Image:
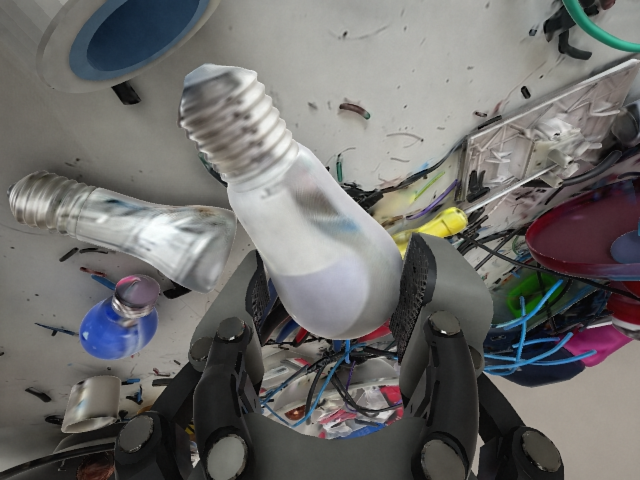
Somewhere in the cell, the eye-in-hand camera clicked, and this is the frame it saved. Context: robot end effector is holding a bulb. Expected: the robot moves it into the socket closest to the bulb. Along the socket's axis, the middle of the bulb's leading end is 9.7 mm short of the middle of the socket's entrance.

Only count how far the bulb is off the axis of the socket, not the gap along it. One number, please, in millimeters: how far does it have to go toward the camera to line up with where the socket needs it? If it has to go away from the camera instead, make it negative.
+6.5 mm
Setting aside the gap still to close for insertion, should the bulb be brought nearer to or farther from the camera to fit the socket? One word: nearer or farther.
nearer
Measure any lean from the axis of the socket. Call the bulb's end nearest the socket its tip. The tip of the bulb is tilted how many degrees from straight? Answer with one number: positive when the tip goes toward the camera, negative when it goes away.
+12°
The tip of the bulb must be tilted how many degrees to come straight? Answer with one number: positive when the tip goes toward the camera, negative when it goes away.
-12°
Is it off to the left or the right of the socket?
right
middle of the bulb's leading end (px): [195, 69]
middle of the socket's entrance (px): [147, 30]
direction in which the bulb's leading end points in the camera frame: [-0.44, -0.64, -0.63]
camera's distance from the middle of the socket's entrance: 8.7 cm
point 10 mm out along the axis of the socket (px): [181, 74]
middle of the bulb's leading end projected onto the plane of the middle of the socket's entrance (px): [166, 30]
